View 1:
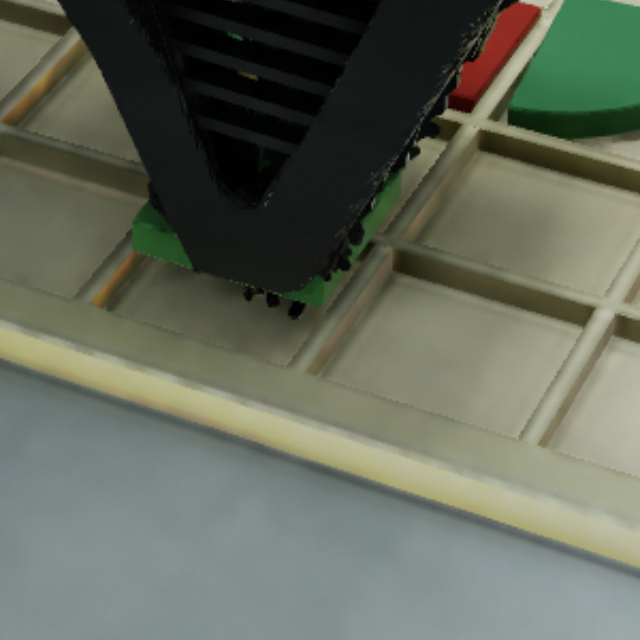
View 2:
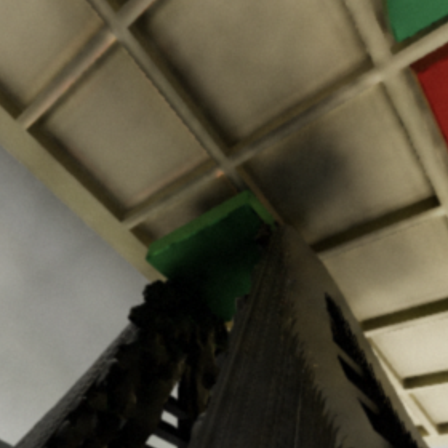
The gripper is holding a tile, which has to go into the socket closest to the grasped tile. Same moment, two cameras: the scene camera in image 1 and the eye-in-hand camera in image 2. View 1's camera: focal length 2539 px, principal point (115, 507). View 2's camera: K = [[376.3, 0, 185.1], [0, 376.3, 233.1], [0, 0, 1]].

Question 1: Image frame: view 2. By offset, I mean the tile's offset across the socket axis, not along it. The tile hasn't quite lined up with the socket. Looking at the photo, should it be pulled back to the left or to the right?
It should be pulled back to the left.

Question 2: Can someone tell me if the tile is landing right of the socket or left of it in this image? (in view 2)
It's landing right of it.

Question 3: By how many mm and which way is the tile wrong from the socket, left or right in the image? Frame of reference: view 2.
5.4 mm right

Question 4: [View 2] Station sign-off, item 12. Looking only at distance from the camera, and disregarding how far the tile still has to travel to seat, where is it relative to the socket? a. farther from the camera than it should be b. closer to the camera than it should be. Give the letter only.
b
